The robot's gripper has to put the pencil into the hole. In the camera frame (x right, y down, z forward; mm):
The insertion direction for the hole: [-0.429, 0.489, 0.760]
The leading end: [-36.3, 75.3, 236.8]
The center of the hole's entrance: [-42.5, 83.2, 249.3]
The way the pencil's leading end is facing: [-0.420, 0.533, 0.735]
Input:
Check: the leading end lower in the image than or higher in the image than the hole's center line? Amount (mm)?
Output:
lower, 0.1 mm

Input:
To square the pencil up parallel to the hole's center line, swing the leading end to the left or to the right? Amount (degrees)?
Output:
left, 1 degree

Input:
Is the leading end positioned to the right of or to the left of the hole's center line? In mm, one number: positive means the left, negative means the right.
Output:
0.7

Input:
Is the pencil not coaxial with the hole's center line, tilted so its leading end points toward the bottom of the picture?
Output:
yes
